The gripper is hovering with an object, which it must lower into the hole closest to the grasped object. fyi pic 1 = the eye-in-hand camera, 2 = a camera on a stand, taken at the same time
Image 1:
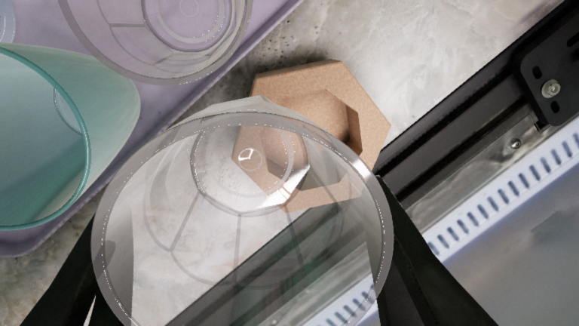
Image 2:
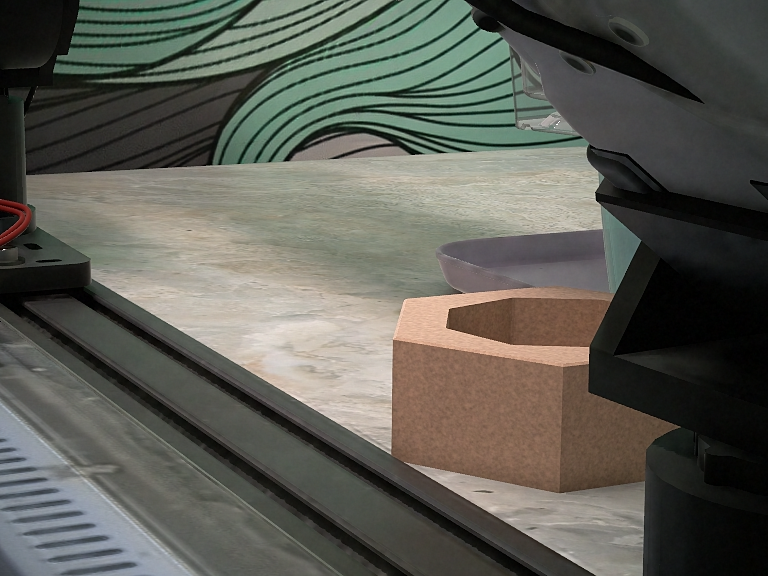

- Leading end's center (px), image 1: (250, 157)
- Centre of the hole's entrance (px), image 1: (312, 142)
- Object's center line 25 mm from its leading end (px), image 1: (250, 174)
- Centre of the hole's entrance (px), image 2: (559, 321)
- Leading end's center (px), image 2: (612, 126)
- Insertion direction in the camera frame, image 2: [-0.01, 0.98, 0.20]
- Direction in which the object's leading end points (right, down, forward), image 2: [0.00, 0.98, 0.20]
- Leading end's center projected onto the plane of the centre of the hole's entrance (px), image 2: (606, 296)
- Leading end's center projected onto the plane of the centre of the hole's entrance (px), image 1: (250, 132)
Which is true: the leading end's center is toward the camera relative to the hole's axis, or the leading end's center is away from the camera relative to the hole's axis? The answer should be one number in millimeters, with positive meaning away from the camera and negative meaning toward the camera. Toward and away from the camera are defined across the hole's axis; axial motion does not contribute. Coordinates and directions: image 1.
-20.6
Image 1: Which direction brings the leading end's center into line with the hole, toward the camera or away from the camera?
Away
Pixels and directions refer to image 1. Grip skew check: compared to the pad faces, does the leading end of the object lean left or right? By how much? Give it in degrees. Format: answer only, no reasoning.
1° left
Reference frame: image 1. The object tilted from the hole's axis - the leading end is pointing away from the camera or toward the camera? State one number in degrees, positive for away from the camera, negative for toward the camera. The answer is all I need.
-1
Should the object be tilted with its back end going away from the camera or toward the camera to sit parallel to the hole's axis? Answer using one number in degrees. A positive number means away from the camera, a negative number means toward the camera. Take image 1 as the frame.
-1
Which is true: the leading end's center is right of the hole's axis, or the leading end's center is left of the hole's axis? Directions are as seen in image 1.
Left
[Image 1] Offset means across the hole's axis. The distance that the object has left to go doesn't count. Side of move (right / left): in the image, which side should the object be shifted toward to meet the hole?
Right
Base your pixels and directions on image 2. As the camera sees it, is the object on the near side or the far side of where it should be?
the far side
